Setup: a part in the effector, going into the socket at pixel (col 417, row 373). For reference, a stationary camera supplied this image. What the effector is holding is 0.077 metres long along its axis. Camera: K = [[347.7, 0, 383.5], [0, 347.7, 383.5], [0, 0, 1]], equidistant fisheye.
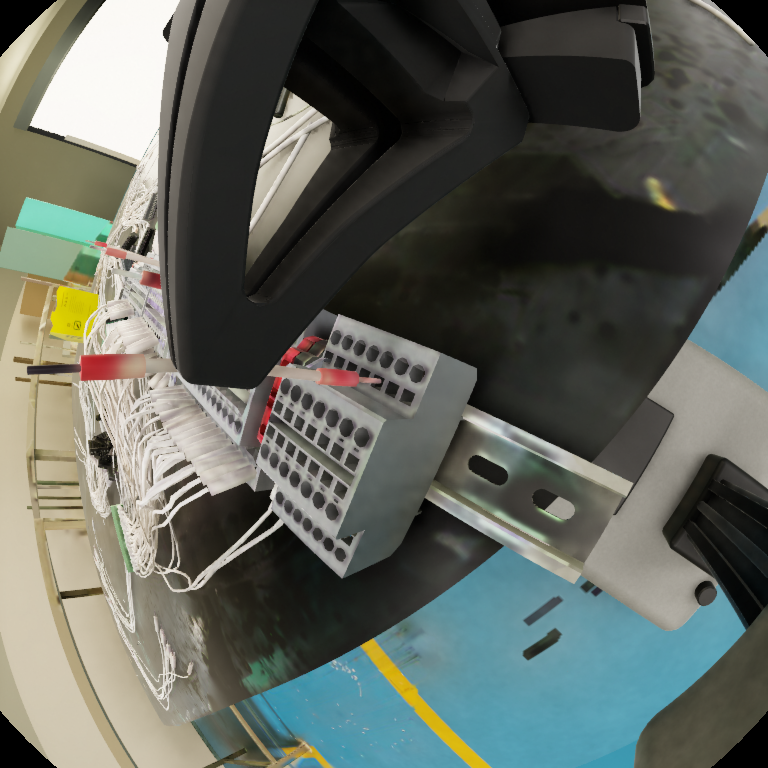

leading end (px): (379, 381)
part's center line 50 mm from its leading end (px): (189, 376)
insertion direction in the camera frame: [0.56, 0.09, 0.82]
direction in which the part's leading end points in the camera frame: [0.60, 0.01, 0.80]
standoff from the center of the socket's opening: 2 mm
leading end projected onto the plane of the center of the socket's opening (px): (383, 381)
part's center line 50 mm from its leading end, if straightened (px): (196, 349)

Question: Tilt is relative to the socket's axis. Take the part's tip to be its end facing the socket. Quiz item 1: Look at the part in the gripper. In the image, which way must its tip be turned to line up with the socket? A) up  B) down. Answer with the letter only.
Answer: B

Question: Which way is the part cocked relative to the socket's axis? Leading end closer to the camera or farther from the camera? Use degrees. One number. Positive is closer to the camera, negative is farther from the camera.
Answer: 1

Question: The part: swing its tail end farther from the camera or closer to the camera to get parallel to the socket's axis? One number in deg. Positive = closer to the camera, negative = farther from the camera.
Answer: 1

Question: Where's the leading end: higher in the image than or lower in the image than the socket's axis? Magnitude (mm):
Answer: lower, 4 mm

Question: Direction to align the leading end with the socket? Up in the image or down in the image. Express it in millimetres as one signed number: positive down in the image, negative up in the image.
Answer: -4

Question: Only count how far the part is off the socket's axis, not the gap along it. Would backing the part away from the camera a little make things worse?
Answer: Yes

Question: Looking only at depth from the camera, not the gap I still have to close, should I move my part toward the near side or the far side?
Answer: Toward the near side.
